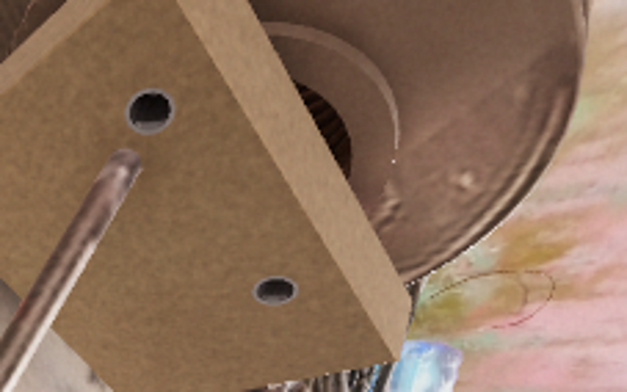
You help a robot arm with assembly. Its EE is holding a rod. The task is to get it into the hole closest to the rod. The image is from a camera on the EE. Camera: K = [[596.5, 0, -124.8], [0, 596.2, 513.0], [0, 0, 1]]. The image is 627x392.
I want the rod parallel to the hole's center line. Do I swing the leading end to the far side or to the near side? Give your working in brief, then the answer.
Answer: Leading end at (124, 163)
30 mm back along its center line: (56, 278)
If it were straight, that would be at (77, 279)
The difference has a component of 6.6 px to the far side
At about 3.94 px/mm, that's 6.6 / 3.94 = 1.7 mm
Its tail end leans asin(1.7 / 30) = 3° that way, so its leading end points to the near side
=> Far side
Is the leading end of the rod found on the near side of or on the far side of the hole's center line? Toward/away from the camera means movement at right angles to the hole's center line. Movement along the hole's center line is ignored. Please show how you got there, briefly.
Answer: Leading end at (124, 163), hole at (149, 112)
Gap along the axis ≈ 20.0 mm
Pushed straight in, it lands at (153, 94)
Its miss has a component of 18.0 px to the near side
Scale that way ≈ 4.97 px/mm
Offset = 18.0 / 4.97 = 3.6 mm
=> Near side
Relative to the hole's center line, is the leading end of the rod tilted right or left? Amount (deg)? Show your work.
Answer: Leading end at (124, 163)
30 mm back along its center line: (56, 278)
If it were straight, that would be at (77, 279)
The difference has a component of 19.5 px left
At about 5.44 px/mm, that's 19.5 / 5.44 = 3.6 mm
Its tail end leans asin(3.6 / 30) = 7° that way, so its leading end points right
=> Right, 7 degrees
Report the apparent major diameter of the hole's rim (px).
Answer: 43 px
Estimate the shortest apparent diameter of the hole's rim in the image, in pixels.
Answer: 37 px
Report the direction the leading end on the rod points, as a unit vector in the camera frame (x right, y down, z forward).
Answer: [0.51, -0.84, 0.20]
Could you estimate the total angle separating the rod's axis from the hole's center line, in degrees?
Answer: 8 degrees
